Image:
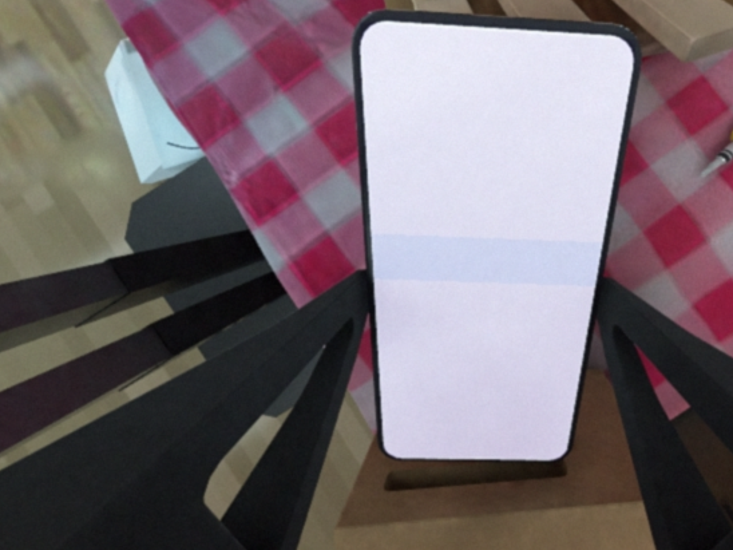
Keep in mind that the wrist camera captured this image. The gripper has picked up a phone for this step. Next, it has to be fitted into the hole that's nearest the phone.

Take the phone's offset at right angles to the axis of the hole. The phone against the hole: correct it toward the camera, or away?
away
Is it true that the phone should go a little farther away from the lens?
Yes
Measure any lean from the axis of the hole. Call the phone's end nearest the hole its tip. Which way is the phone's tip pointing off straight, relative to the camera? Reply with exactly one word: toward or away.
away
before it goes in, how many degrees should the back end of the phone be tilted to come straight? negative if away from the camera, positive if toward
-16°
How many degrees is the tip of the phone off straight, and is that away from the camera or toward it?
16°, away from the camera
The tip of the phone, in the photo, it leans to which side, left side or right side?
left
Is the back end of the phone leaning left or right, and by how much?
Right, 5°
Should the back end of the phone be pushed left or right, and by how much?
Left, 5°
